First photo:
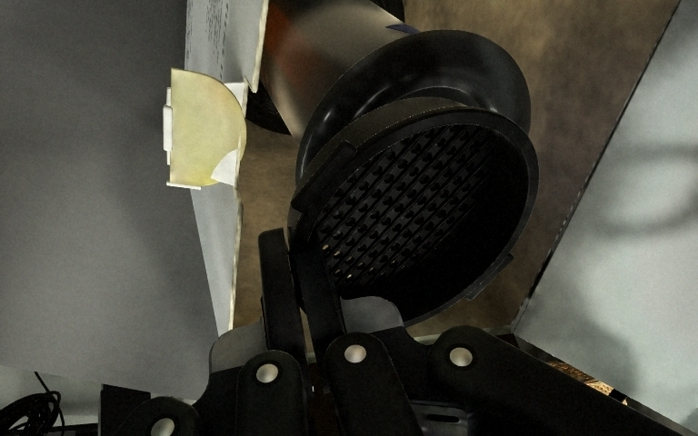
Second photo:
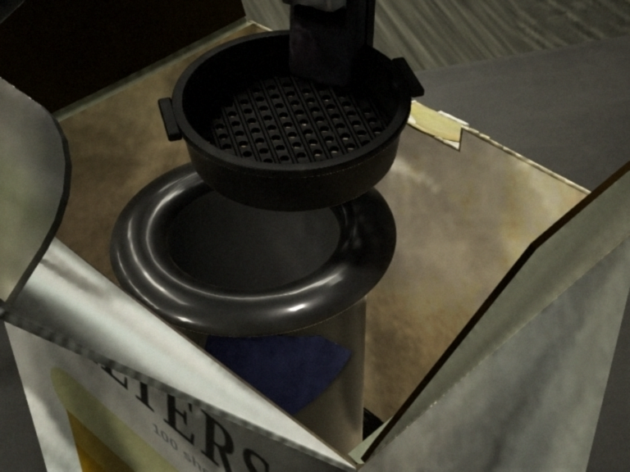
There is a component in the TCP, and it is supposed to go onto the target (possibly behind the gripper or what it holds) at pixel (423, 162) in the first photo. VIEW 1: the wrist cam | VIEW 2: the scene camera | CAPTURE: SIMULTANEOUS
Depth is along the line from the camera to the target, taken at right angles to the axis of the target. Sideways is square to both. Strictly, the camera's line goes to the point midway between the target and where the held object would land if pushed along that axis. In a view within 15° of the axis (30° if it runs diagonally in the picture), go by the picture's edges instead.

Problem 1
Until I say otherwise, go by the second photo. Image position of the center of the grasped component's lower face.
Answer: [292, 142]
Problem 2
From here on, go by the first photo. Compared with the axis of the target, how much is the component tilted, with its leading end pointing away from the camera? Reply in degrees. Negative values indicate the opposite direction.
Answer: -0.7
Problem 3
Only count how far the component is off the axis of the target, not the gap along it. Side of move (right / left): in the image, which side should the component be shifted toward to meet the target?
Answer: Right
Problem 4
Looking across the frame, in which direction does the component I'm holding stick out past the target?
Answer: To the left.
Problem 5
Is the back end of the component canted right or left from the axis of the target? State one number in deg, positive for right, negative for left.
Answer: 0.0
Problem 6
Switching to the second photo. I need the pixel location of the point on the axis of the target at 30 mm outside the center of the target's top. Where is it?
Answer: [252, 138]
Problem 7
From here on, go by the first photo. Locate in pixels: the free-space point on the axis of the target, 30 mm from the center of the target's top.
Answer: [472, 215]
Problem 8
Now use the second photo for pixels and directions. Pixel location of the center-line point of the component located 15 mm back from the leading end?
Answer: [290, 98]
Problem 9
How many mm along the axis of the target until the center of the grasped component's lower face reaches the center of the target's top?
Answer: 18.0 mm
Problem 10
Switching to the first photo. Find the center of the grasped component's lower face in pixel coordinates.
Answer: [394, 202]
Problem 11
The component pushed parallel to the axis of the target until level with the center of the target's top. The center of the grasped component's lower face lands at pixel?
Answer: [370, 170]
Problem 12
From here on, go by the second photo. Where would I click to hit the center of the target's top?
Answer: [257, 224]
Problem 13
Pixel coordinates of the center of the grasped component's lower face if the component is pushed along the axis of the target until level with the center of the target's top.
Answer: [294, 191]
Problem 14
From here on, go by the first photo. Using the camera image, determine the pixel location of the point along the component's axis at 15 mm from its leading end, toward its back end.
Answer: [418, 234]
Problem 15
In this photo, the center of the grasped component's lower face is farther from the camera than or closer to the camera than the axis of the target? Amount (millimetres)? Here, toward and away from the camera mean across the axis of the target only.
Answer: closer, 11.3 mm
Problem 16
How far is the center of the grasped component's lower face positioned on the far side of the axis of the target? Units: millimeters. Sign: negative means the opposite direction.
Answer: -11.3
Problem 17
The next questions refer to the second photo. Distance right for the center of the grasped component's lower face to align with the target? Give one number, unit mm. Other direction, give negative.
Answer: -11.1
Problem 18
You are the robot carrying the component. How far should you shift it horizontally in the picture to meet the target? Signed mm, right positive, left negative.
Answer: -11.1 mm
